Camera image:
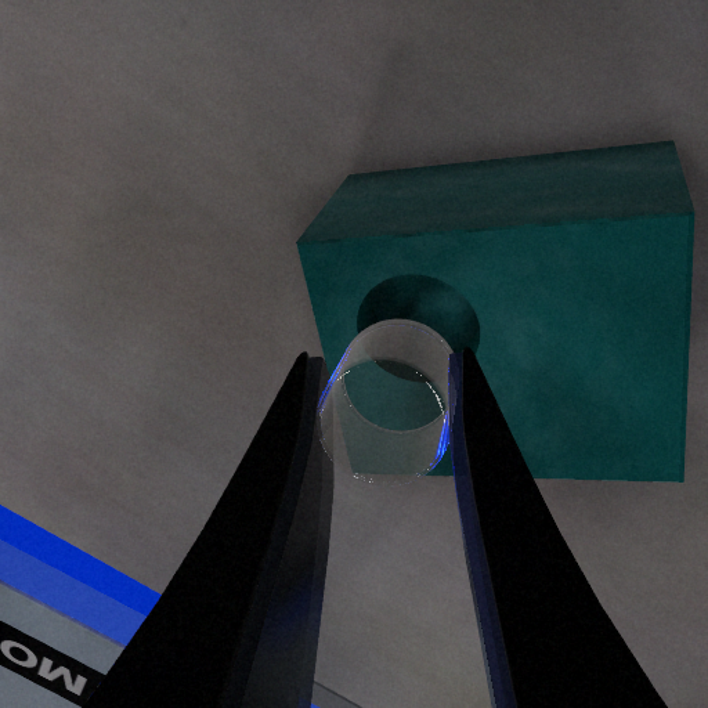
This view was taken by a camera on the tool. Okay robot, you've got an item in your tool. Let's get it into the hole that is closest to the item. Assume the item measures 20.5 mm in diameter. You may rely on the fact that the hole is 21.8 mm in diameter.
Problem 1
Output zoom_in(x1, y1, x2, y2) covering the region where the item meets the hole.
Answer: zoom_in(210, 150, 640, 580)
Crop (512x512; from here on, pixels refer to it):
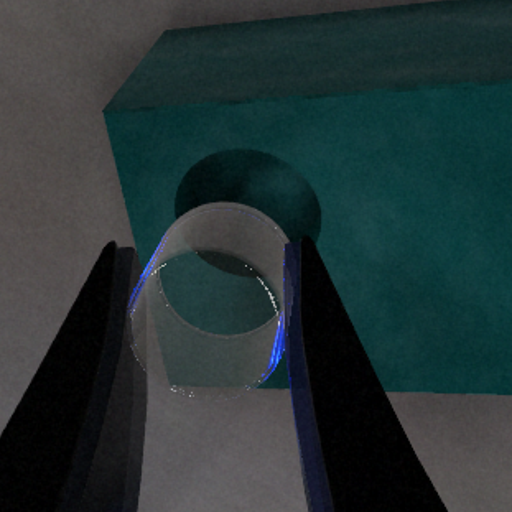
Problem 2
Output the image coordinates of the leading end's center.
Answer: (225, 271)
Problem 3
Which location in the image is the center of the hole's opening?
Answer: (246, 216)
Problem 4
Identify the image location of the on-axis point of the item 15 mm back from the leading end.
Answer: (214, 302)
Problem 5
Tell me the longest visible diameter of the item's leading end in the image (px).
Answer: 142
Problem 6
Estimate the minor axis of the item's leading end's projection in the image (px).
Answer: 135
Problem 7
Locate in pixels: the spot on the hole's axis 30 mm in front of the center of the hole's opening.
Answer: (199, 342)
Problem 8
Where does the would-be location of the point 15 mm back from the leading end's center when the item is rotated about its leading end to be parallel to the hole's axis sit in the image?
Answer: (201, 334)
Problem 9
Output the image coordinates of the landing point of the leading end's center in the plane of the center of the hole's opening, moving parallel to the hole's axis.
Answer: (234, 247)
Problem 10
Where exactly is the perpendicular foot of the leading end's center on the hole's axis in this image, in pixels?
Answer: (238, 238)
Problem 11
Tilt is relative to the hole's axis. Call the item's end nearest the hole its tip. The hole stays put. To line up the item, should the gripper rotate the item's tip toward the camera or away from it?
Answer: Rotate the tip 20° toward the camera.
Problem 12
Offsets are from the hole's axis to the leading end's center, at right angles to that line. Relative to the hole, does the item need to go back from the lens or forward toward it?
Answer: Forward toward the lens, 6.1 mm.
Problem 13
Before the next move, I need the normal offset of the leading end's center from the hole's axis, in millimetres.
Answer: 6.1
